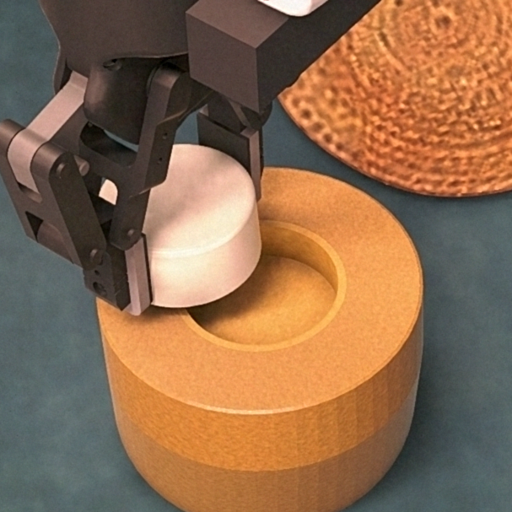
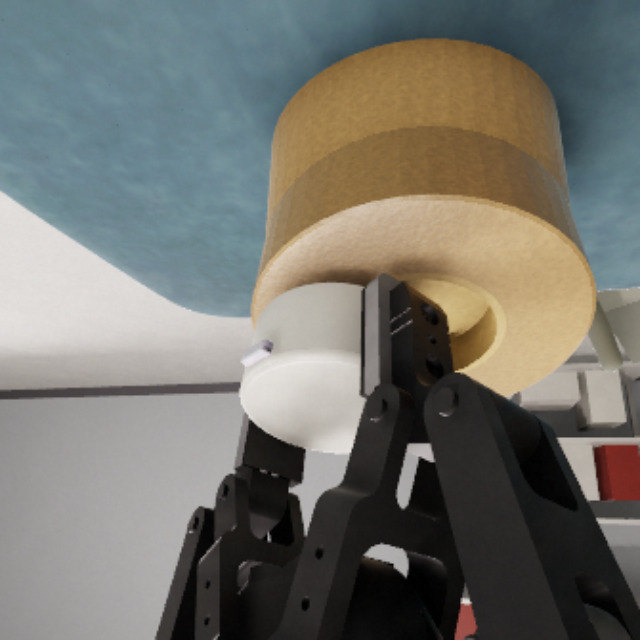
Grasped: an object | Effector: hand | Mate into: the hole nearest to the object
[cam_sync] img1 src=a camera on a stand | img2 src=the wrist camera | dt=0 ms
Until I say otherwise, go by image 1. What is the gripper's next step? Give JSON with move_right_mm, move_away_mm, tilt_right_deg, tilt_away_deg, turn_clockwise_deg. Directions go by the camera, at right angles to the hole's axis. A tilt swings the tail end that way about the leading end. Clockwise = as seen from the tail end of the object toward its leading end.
{"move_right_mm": 25.3, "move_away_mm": -9.6, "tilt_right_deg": 2, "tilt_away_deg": -2, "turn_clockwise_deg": 0}
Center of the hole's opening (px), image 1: (259, 284)
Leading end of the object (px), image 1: (183, 250)
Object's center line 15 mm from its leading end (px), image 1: (179, 220)
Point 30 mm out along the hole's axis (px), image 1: (255, 227)
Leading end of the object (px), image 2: (338, 343)
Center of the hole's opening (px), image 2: (414, 336)
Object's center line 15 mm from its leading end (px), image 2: (334, 380)
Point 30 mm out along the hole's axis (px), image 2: (417, 411)
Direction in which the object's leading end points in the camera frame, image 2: [0.10, -0.79, 0.60]
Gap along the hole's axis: 11 mm
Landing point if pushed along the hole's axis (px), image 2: (340, 318)
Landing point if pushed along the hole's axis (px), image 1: (186, 270)

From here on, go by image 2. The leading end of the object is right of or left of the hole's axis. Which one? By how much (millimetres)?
25 mm left

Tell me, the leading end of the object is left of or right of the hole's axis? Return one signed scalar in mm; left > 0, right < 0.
25
